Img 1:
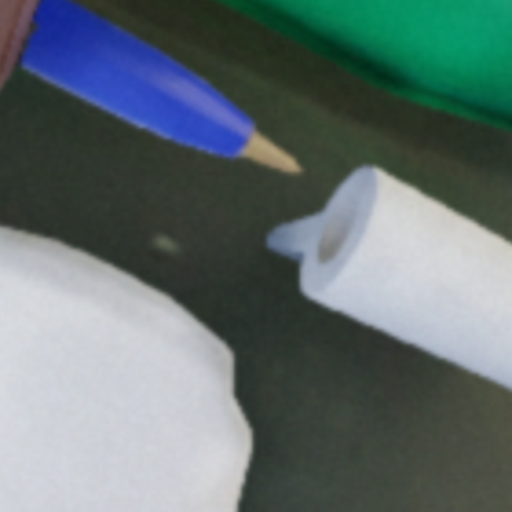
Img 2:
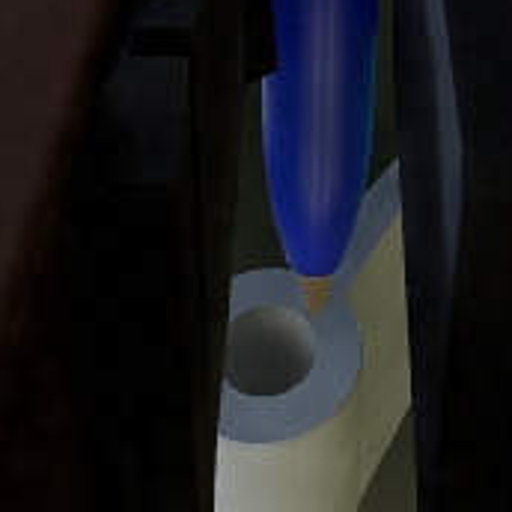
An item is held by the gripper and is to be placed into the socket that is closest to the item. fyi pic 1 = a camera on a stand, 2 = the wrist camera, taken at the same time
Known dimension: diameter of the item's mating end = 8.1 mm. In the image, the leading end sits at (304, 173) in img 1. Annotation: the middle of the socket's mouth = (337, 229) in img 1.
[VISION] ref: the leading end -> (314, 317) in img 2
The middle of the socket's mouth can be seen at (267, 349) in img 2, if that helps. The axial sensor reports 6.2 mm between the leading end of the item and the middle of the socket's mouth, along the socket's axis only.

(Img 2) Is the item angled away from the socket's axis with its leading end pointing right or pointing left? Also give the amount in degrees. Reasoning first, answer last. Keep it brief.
Leading end at (314, 317)
30 mm back along its center line: (318, 42)
If it were straight, that would be at (314, 41)
The difference has a component of 4.0 px right
At about 13.92 px/mm, that's 4.0 / 13.92 = 0.3 mm
Its back end leans asin(0.3 / 30) = 1° that way, so its leading end points left
Final answer: 1° left
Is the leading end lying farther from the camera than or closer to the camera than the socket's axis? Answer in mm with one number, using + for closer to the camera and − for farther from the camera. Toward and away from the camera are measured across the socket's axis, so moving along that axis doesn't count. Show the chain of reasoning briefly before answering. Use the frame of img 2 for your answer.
Img 2: leading end at (314, 317), socket at (267, 349)
Img 1: leading end at (304, 173), socket at (337, 229)
Let g be the gap along the axis, d the offset away from img 2's camera, and s the offset to the right in img 2
s ≈ 4.1 mm
In img 2 it looks 2.0 mm out along the axis: 0.58 g + 0.81 d - 0.03 s = 2.0
In img 1 it looks 6.4 mm out along the axis: 0.95 g + 0.22 d + 0.24 s = 6.4
Solving: g = 6.1 mm, d = -1.8 mm
Final answer: 1.8
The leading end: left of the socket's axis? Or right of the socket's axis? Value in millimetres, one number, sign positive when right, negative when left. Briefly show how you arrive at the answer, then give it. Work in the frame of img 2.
Leading end at (314, 317), socket at (267, 349)
Gap along the axis ≈ 6.2 mm
Pushed straight in, it lands at (314, 364)
Its miss has a component of 47.2 px right
Scale that way ≈ 11.43 px/mm
Offset = 47.2 / 11.43 = 4.1 mm
Final answer: 4.1
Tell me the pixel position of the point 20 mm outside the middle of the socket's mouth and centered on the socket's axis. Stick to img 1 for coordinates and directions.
(177, 149)
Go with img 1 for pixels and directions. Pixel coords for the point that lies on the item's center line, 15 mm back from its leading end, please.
(184, 108)
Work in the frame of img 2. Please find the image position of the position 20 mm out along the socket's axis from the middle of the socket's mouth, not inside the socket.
(262, 186)
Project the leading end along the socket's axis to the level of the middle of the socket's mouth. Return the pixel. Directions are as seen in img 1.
(348, 196)
